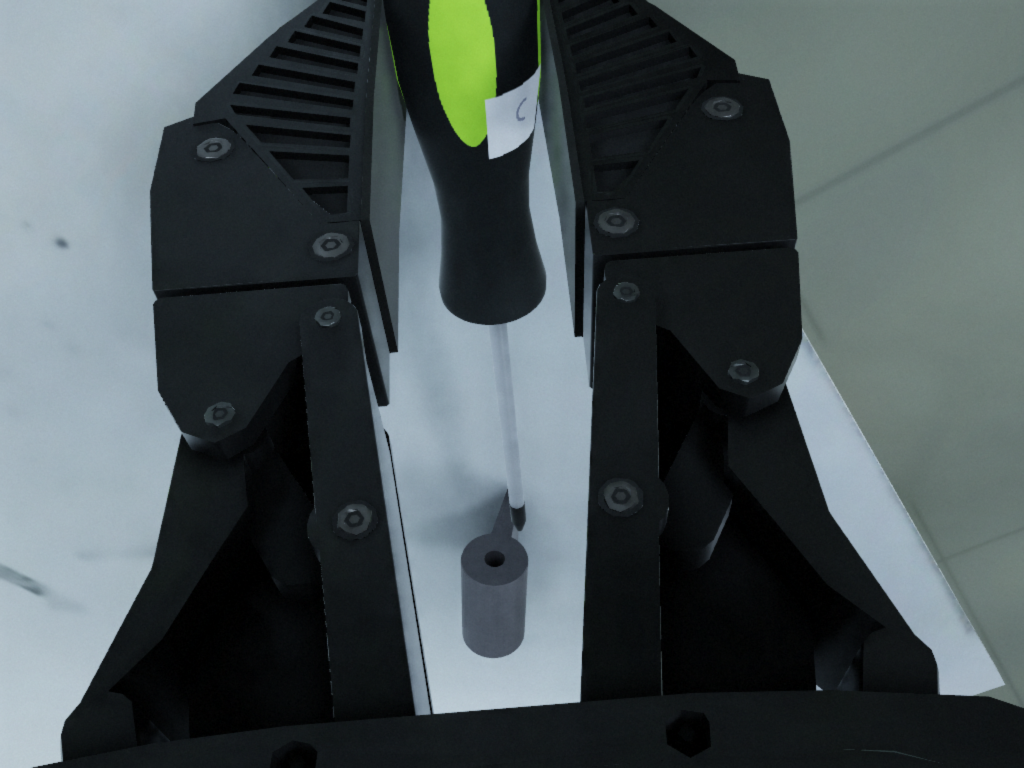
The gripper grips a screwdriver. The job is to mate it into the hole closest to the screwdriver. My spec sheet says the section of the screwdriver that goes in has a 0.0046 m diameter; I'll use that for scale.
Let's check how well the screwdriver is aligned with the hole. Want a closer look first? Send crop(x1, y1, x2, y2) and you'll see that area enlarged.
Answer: crop(420, 430, 610, 620)
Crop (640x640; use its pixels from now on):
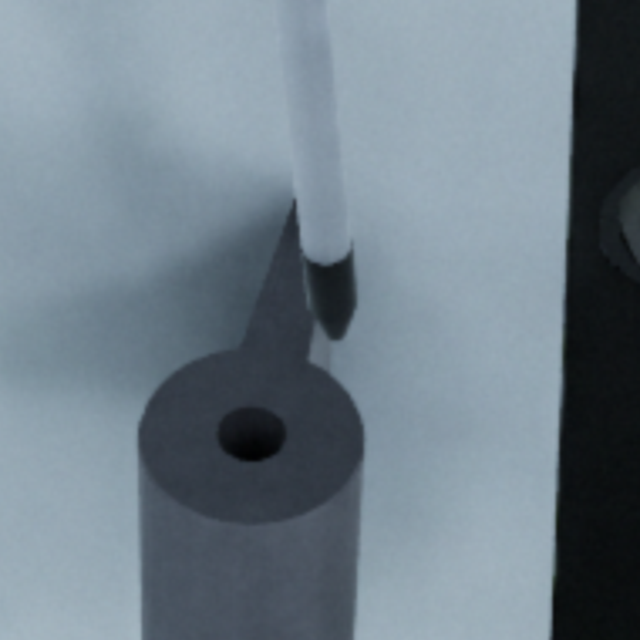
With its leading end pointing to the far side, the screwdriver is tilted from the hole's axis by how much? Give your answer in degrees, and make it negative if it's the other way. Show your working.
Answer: If it were straight, the screwdriver would be seen about 41° from end-on
It's seen about 32° from end-on
Its rear end leans 41 - 32 = 9° to the near side, so its leading end points to the far side
=> 9
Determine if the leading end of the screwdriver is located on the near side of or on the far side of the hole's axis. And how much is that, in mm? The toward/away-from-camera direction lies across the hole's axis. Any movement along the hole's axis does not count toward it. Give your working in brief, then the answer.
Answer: Leading end at [336, 334], hole at [251, 433]
Gap along the axis ≈ 16.5 mm
Pushed straight in, it lands at [331, 451]
Its miss has a component of 15.0 px to the near side
Scale that way ≈ 8.34 px/mm
Offset = 15.0 / 8.34 = 1.8 mm
=> near side, 1.8 mm
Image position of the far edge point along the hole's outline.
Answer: [252, 406]
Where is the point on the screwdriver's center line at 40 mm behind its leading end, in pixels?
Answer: [308, 72]
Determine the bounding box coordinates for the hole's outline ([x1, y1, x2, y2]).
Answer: [216, 406, 285, 461]
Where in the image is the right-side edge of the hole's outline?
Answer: [286, 435]
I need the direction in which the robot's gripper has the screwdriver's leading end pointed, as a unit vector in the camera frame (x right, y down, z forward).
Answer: [0.06, 0.65, 0.75]
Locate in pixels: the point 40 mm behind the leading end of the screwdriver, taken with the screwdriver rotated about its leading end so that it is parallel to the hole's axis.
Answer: [350, 12]
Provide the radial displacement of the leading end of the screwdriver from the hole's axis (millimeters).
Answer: 7.8 mm
